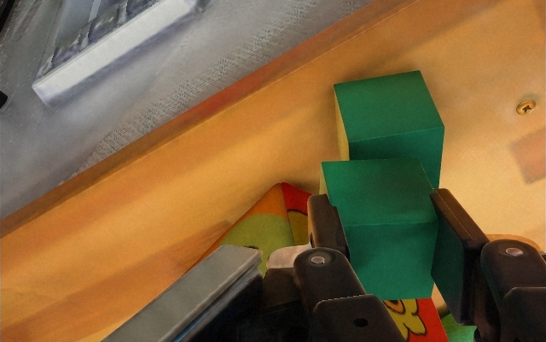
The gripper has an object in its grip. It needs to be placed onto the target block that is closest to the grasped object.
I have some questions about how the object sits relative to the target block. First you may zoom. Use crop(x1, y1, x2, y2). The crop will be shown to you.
crop(190, 32, 500, 342)
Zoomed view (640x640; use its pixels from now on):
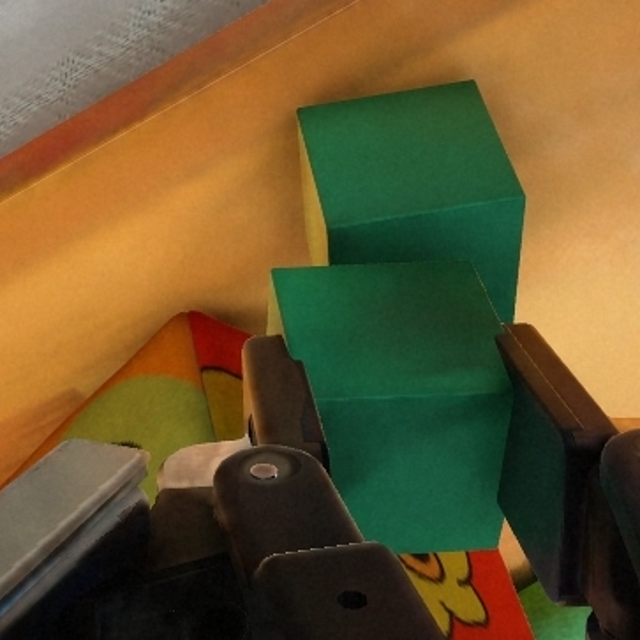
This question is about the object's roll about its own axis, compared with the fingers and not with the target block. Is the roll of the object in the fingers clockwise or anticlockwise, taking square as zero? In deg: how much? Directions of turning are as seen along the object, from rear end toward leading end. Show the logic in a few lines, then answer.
Across its leading end, its midline runs from (265, 346) to (458, 338)
Square in the fingers, that would run from (265, 349) to (458, 335)
So it's rolled about 2° clockwise
Final answer: Clockwise, 2°
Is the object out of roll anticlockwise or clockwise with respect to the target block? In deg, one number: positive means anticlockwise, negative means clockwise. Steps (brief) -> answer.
Across its leading end, its midline runs from (265, 346) to (458, 338)
Matched to the target block, that would run from (265, 357) to (459, 327)
So it's rolled about 9° clockwise
Final answer: -9
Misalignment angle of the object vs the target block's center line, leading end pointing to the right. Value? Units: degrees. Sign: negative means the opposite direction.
-2
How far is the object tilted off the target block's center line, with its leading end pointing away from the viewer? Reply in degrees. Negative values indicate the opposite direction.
9
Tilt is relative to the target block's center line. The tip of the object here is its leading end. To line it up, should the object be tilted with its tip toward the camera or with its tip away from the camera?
Tilt it 9° with its tip toward the camera.
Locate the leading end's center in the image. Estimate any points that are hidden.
(362, 342)
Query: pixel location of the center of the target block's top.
(425, 282)
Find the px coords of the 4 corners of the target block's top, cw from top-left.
(325, 227), (528, 195), (515, 331), (334, 359)
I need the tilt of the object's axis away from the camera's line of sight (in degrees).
40°
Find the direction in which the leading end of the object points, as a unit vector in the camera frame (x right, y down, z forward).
[-0.07, -0.58, 0.81]
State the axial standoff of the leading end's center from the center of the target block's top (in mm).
8.3 mm
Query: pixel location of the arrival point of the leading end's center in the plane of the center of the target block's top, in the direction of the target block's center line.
(351, 302)
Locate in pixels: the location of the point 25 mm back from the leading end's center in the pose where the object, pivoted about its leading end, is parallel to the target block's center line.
(398, 478)
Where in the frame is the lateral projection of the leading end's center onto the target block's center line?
(438, 321)
